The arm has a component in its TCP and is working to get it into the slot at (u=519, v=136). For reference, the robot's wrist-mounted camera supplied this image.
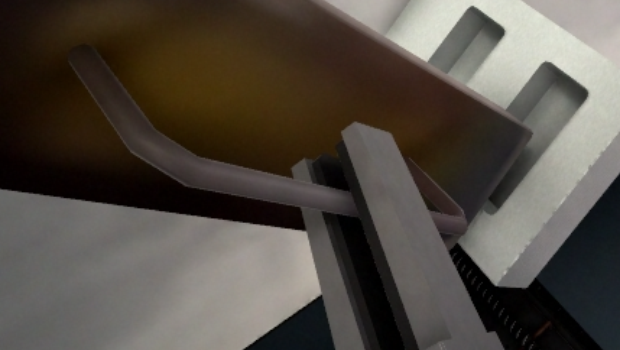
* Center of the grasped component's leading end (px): (476, 178)
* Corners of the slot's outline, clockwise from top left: (545, 58), (591, 92), (491, 218), (452, 177)
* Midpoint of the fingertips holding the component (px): (343, 154)
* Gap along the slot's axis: 2.6 mm
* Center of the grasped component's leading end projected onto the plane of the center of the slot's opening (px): (479, 179)
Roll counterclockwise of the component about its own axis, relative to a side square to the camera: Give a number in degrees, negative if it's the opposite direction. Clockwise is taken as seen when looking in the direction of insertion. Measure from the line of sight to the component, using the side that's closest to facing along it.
-19
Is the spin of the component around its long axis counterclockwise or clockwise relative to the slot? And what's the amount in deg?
Counterclockwise, 3 degrees
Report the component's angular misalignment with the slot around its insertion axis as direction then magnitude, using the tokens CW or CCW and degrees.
CCW 3
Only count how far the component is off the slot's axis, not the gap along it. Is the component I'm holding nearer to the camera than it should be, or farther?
It's farther than it should be.
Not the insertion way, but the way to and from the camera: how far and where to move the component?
9.5 mm closer to the camera
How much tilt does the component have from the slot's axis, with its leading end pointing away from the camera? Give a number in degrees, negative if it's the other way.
2
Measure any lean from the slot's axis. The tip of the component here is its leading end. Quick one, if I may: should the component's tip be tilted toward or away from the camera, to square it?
Toward
